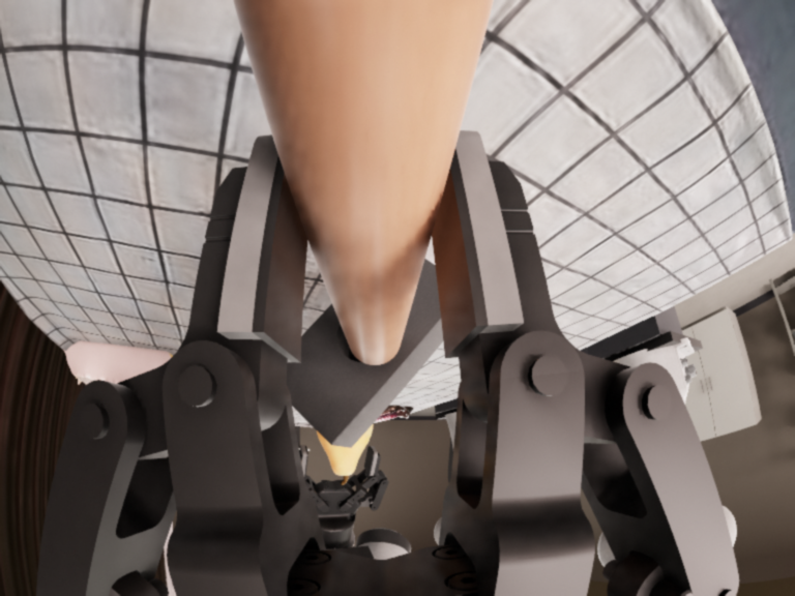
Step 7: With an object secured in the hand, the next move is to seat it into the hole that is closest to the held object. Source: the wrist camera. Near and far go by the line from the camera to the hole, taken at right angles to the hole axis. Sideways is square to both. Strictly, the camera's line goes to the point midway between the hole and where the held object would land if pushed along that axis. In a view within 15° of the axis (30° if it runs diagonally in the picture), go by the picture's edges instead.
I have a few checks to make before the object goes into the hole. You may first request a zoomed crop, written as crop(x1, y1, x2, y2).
crop(240, 190, 440, 390)
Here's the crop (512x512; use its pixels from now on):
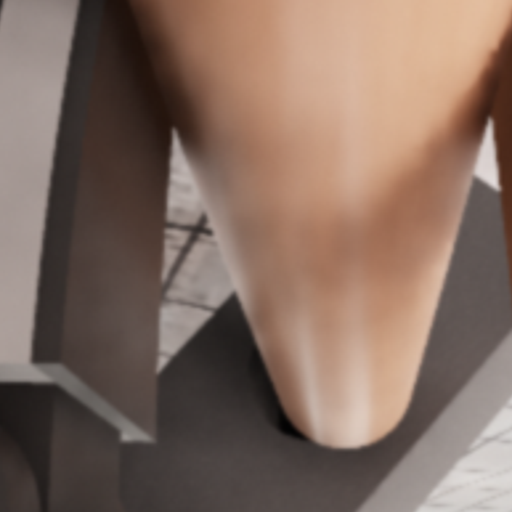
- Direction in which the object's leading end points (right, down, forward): [-0.05, 0.33, 0.94]
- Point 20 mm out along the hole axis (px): (297, 331)
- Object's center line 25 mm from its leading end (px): (343, 350)
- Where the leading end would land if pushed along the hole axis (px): (347, 387)
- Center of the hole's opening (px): (319, 369)

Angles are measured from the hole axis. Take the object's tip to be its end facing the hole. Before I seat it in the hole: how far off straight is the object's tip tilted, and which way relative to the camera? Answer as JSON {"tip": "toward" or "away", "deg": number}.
{"tip": "away", "deg": 11}

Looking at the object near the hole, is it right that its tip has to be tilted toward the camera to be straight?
Yes
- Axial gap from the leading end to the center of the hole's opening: 3.0 mm
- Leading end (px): (344, 382)

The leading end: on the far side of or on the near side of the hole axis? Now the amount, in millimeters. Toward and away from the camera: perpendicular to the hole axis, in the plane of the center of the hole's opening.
Near side, 6.4 mm

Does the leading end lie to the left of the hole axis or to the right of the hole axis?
Right

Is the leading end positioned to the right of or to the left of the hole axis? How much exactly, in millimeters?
Right, 3.0 mm
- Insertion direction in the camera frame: [0.12, 0.44, 0.89]

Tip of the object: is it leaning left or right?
Left.

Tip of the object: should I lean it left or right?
Right.
